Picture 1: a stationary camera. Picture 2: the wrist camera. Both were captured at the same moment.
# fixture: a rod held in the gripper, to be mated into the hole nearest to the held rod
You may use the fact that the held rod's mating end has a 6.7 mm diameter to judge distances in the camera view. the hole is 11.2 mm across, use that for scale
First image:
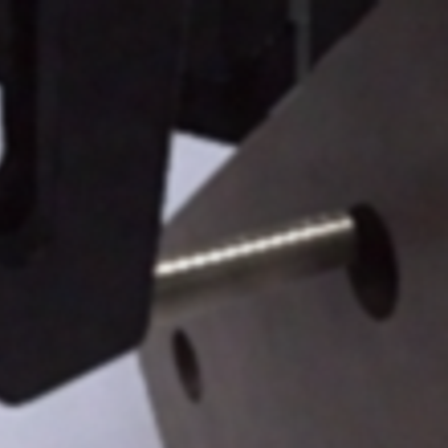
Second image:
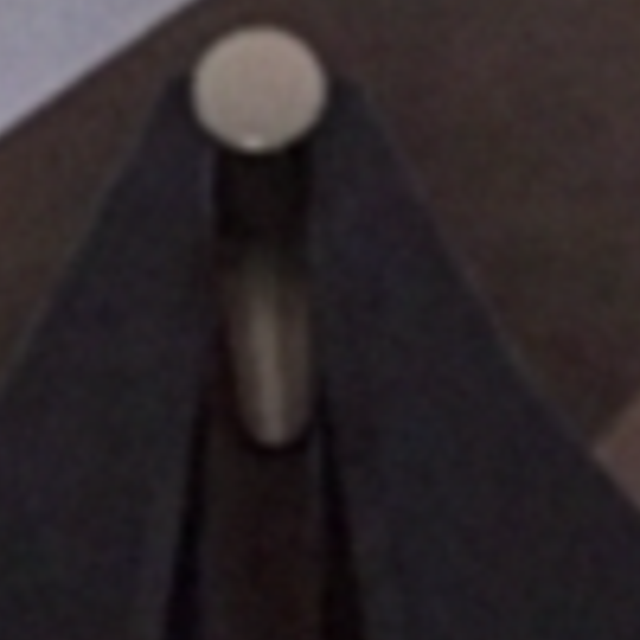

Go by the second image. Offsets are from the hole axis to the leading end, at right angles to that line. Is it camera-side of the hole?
Yes.
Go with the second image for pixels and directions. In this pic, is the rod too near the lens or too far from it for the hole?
Too near
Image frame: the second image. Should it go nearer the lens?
No
